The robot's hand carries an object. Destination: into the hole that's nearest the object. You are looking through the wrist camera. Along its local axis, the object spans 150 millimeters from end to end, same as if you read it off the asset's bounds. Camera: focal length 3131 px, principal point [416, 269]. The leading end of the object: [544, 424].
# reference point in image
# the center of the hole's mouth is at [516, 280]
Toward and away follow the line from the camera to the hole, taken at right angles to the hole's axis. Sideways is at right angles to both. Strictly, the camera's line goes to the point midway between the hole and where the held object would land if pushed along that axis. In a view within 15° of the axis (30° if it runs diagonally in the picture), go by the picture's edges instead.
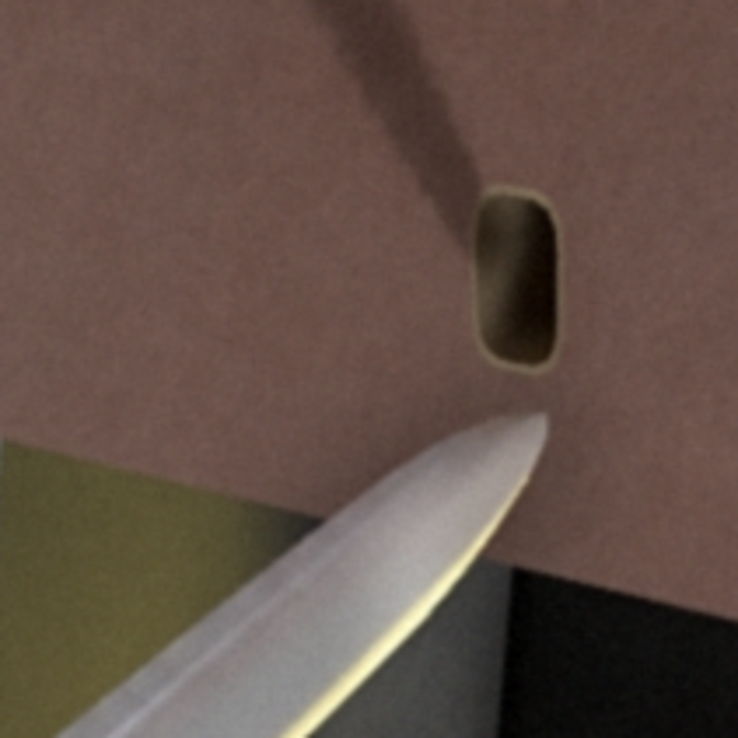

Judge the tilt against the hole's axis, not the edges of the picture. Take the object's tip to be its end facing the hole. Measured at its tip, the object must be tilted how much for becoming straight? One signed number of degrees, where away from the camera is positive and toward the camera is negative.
-7°

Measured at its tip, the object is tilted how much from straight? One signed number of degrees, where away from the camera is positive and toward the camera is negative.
+7°
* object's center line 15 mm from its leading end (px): [367, 580]
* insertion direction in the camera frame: [0.49, -0.34, 0.81]
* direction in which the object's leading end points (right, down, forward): [0.40, -0.28, 0.87]
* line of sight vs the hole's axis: 35 deg
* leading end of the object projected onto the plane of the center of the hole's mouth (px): [575, 398]
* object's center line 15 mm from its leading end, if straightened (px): [328, 605]
